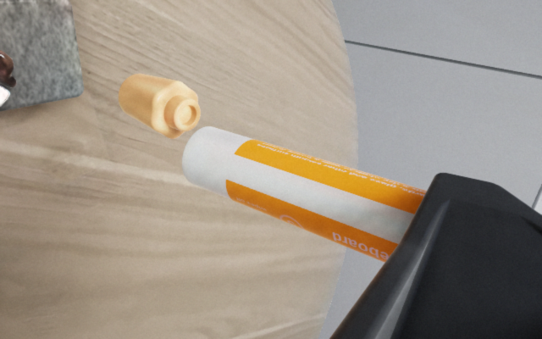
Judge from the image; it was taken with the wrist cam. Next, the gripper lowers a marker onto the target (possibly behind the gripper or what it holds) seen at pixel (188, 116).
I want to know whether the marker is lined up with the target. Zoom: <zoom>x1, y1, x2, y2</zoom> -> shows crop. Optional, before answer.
<zoom>80, 0, 330, 250</zoom>
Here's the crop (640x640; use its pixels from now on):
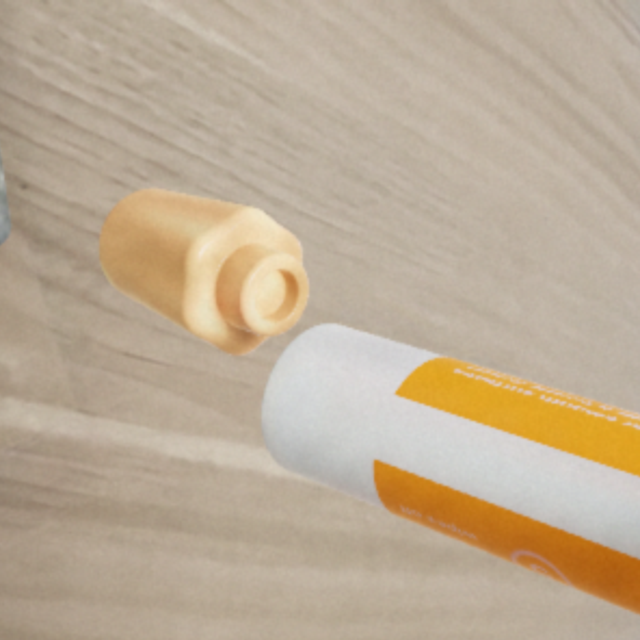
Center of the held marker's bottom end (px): [316, 398]
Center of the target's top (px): [278, 296]
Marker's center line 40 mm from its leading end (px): [622, 507]
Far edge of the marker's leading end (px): [361, 415]
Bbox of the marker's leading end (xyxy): [259, 322, 367, 472]
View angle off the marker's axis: 49°
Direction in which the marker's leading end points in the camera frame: [-0.81, -0.27, 0.52]
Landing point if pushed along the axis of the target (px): [225, 355]
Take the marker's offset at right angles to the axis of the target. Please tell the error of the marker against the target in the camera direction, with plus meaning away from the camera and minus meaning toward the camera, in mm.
-4.0 mm
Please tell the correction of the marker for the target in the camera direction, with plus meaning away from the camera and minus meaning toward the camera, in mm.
+4.0 mm
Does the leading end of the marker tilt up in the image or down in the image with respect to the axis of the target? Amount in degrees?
Down, 4°
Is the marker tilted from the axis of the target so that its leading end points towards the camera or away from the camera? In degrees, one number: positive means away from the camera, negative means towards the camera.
-4
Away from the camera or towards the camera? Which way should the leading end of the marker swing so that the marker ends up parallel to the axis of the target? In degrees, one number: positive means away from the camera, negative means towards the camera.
+4
